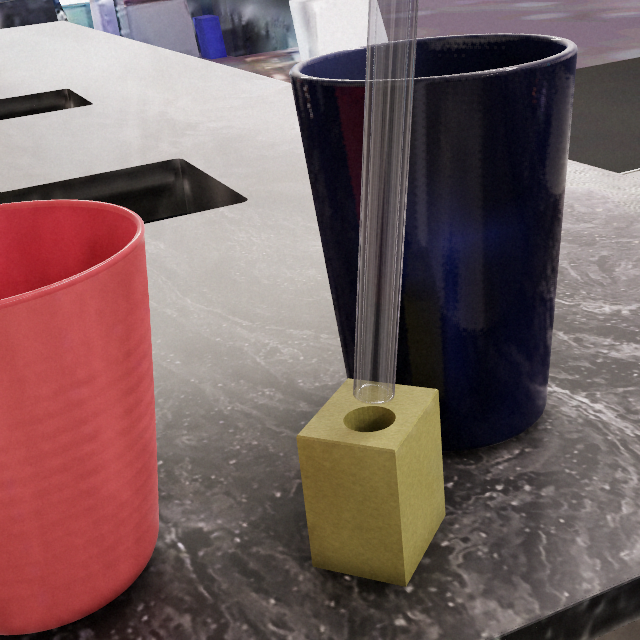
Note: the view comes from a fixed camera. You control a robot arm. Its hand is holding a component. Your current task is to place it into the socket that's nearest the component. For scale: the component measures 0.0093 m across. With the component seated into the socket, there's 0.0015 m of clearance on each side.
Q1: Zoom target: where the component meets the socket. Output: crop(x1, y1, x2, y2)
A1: crop(250, 240, 520, 510)
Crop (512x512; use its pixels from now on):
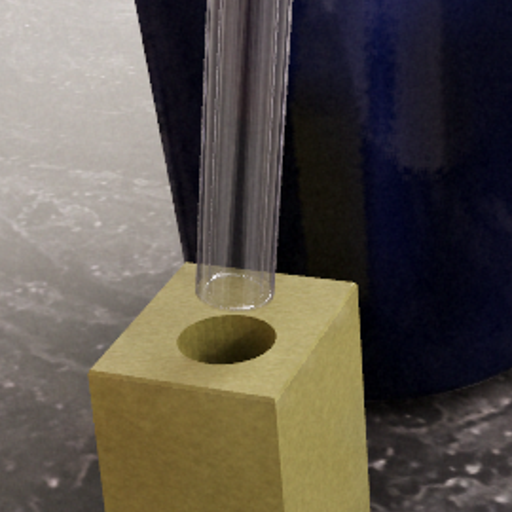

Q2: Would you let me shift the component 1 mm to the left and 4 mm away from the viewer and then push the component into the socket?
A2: Not yet. Tilt the component's rear end 7 degrees to the left and 3 degrees away from the viewer, pivoting on its leading end. Then make that move, and guide it straight in.
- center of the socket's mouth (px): (226, 339)
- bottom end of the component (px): (234, 292)
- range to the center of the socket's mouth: 21.8 cm
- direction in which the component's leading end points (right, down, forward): [-0.02, 0.90, 0.44]
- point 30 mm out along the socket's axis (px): (206, 112)
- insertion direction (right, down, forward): [0.10, 0.91, 0.39]
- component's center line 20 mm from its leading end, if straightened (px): (221, 136)
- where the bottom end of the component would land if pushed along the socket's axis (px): (240, 355)
